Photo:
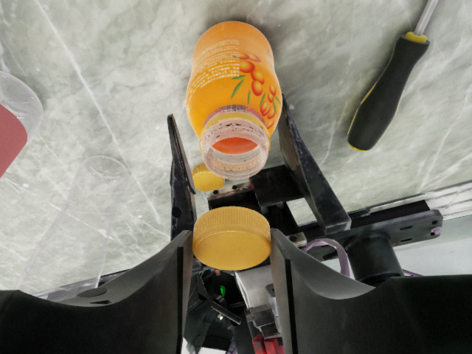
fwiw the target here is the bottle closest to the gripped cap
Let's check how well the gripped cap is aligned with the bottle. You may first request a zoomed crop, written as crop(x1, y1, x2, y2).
crop(110, 110, 290, 290)
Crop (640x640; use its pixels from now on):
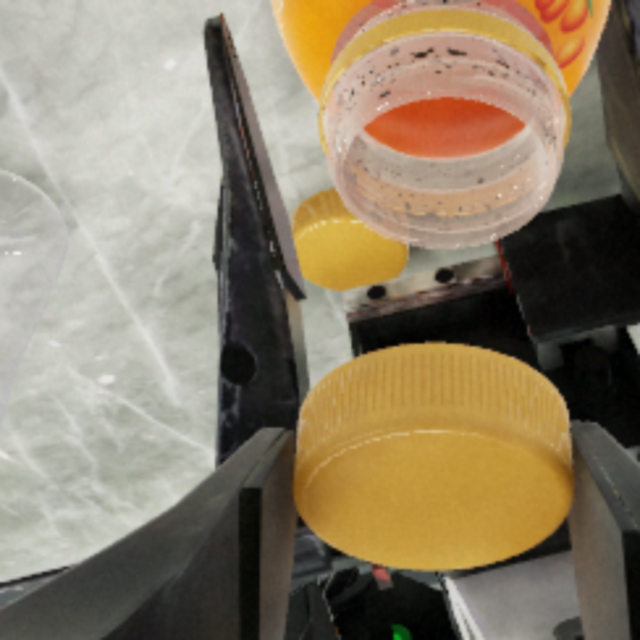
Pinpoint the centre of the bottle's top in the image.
(445, 176)
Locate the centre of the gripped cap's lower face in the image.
(434, 429)
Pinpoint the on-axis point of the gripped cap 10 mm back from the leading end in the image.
(434, 488)
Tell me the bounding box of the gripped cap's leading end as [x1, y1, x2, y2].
[298, 342, 567, 501]
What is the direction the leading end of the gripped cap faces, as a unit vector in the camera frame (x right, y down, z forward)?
[-0.01, -0.69, 0.72]
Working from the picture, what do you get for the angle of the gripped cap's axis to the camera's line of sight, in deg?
55°
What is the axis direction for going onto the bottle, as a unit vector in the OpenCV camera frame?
[-0.02, -0.75, 0.66]
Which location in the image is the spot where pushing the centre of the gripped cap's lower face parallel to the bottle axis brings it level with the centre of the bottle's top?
(432, 271)
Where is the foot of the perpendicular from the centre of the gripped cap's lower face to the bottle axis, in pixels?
(450, 340)
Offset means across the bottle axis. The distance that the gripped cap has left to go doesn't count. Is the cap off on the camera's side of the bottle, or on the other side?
the other side
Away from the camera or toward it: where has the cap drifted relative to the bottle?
Away from it
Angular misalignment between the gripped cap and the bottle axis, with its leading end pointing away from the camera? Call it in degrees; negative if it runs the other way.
5
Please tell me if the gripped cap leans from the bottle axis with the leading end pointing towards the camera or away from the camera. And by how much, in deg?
away, 5°
